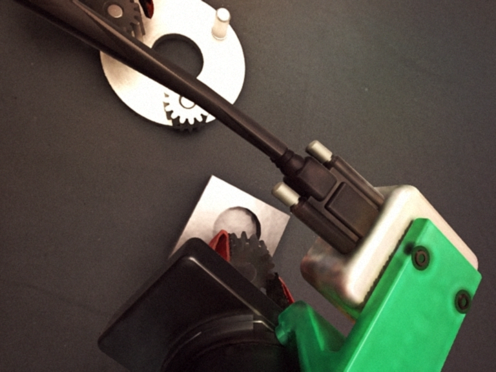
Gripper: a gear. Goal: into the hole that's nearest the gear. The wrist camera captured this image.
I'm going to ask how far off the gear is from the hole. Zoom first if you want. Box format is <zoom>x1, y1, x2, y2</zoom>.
<zoom>160, 190, 300, 330</zoom>
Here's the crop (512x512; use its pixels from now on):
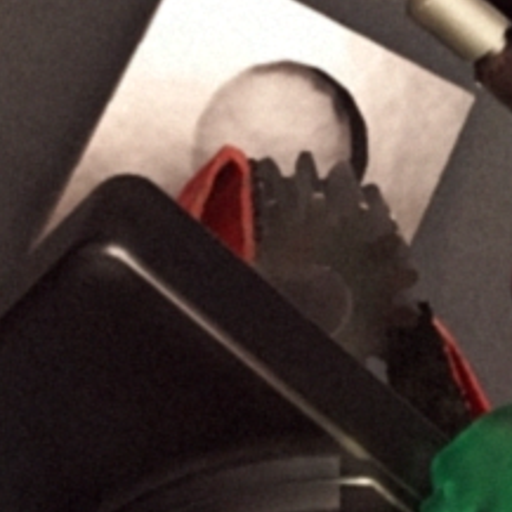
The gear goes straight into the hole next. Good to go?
Not yet. Swing the gear's back end 9° to the right and 11° toward the top of the picture, pivoting on its leading end. Move the gear 4.5 mm to the right and 15.5 mm toward the top of the picture. Then push it straight in.
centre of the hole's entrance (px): [282, 151]
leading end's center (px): [298, 246]
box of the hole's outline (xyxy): [190, 59, 368, 243]
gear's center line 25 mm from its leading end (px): [309, 304]
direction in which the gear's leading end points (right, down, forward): [-0.10, -0.13, 0.99]
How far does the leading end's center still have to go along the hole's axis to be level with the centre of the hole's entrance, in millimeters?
Can't tell exactly from nearly end-on: probably 32 to 55 mm. A side view would help.
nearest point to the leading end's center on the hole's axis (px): [318, 171]
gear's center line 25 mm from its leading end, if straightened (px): [331, 278]
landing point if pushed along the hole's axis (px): [264, 214]
